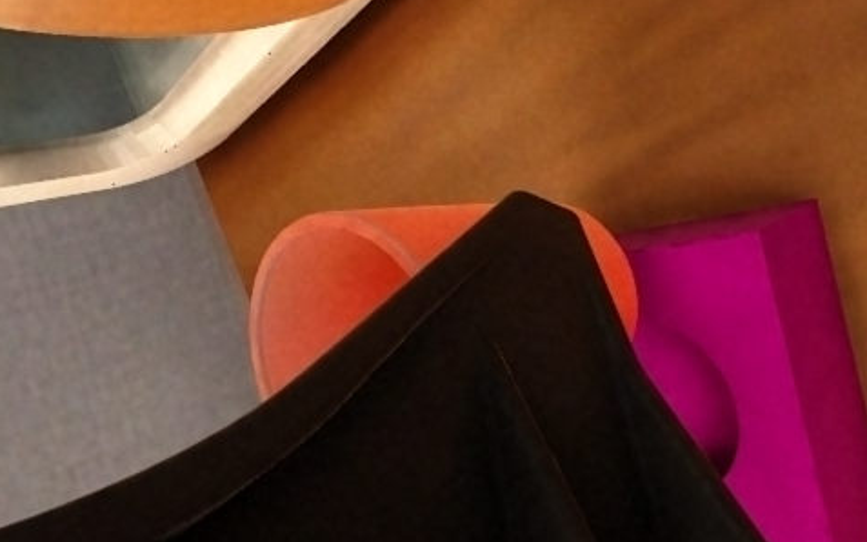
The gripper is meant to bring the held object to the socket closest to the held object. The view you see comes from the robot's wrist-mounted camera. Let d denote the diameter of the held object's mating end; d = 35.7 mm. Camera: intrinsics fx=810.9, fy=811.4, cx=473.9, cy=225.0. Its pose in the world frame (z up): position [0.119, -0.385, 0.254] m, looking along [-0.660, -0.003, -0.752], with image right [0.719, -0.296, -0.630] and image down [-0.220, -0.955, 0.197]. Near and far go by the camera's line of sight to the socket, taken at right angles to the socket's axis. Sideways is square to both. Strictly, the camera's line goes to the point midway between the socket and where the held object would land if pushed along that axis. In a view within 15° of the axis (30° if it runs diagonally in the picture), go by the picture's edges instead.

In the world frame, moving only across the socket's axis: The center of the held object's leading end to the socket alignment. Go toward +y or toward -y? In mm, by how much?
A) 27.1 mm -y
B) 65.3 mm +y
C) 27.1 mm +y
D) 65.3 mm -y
A
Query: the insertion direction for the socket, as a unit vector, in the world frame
[0.00, 0.00, -1.00]
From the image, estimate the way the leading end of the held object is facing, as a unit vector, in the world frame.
[0.00, -0.04, -1.00]
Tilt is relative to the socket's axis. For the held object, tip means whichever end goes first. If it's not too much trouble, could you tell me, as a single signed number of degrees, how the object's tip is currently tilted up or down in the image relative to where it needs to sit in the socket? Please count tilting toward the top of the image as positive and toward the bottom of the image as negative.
-2°
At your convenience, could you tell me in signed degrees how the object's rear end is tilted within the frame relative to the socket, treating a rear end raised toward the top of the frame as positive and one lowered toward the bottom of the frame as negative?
+2°
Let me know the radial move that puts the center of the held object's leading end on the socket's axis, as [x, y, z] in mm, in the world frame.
[1.4, -27.1, 0.0]
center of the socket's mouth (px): (644, 408)
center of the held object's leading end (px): (562, 291)
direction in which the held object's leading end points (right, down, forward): [0.64, -0.16, 0.75]
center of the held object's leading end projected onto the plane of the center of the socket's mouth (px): (597, 275)
